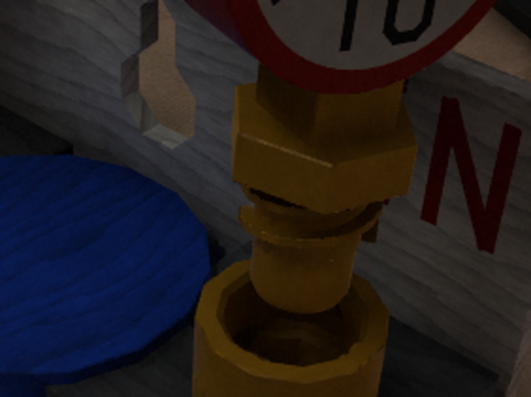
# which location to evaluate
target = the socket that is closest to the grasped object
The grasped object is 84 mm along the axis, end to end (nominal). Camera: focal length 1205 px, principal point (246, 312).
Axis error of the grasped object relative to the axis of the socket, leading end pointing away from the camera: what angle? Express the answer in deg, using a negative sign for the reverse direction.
-4.7
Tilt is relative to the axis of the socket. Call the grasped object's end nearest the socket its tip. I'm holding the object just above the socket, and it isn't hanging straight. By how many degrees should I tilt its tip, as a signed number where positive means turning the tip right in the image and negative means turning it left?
2.1°
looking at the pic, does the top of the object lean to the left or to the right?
right
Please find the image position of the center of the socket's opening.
(293, 313)
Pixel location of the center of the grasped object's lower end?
(298, 288)
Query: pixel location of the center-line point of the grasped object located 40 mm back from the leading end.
(335, 38)
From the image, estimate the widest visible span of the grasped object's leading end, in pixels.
97 px
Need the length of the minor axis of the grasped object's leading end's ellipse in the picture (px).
55 px
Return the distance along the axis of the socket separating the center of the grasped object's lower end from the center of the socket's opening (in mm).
4.7 mm
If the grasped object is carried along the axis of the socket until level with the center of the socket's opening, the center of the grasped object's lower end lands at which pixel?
(295, 311)
